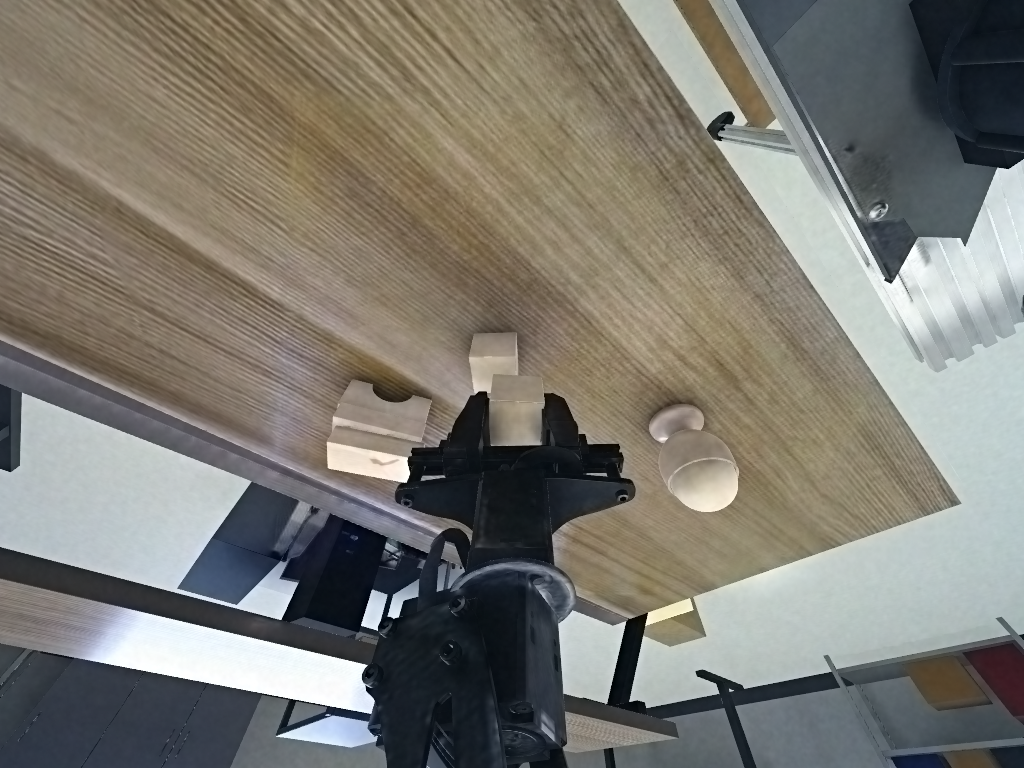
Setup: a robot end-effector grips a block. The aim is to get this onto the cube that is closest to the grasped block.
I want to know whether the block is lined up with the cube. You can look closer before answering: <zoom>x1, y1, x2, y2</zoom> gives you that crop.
<zoom>410, 300, 570, 460</zoom>
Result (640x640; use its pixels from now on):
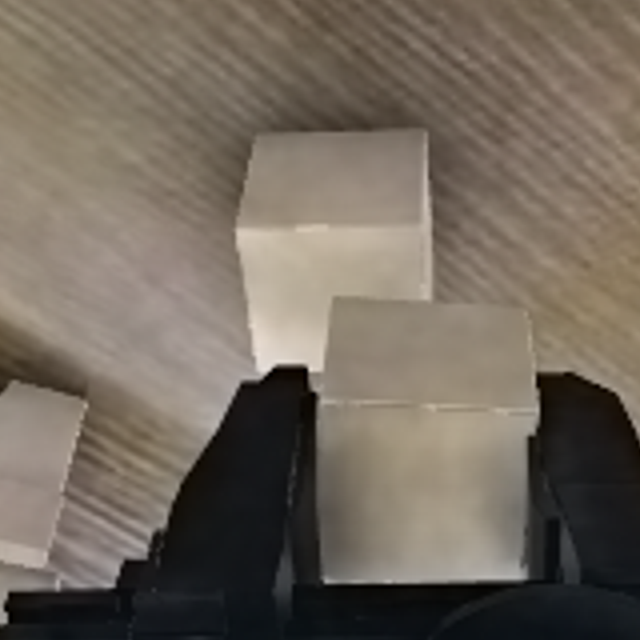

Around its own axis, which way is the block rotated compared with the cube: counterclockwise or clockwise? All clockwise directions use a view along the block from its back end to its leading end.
clockwise

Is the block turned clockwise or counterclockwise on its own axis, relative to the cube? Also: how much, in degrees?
clockwise, 6 deg

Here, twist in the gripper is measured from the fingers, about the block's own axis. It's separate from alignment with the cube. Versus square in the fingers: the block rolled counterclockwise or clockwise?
clockwise

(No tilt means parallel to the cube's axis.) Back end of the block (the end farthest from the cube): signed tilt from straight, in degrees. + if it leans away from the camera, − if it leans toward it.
-9°
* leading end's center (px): (423, 383)
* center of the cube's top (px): (336, 303)
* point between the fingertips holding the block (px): (422, 436)
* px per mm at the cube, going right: 6.1
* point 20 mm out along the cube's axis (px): (328, 381)
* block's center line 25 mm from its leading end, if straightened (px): (421, 498)
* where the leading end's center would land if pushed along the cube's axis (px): (425, 305)
